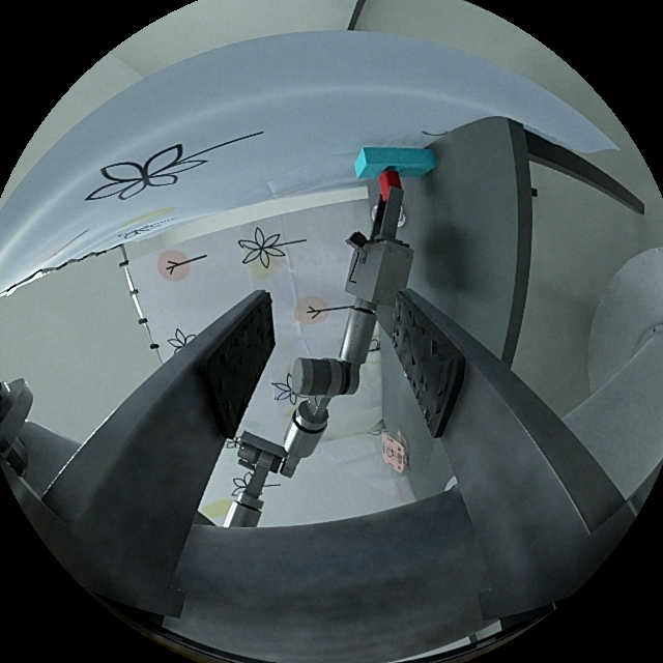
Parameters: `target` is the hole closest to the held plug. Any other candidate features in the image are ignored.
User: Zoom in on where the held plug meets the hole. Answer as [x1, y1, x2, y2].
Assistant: [320, 120, 430, 230]
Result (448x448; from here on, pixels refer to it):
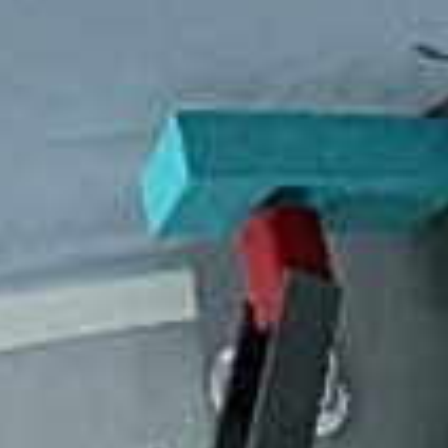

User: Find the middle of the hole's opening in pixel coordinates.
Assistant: [295, 202]

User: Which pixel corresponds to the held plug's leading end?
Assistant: [277, 218]

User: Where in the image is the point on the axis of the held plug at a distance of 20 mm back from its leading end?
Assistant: [287, 262]

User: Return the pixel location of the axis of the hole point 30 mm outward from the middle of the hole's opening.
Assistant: [309, 269]

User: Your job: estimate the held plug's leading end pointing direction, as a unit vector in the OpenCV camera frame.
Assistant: [-0.17, -0.94, -0.28]

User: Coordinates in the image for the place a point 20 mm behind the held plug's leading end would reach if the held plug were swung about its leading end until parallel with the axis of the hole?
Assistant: [286, 262]

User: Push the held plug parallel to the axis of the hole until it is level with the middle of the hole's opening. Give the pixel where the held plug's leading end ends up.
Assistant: [276, 214]

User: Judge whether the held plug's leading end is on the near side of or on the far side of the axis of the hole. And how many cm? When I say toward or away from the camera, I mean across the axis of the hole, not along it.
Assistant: Can't tell exactly from this view: somewhere between 0.20 cm to the near side and 2.00 cm to the far side. I'd look again from closer, or from another side.

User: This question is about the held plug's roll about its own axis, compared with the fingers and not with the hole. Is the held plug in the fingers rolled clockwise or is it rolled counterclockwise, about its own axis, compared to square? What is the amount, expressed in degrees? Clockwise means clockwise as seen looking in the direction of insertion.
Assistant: counterclockwise, 1°

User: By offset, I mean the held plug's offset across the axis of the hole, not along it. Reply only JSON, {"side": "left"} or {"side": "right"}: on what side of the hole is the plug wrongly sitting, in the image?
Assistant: {"side": "left"}
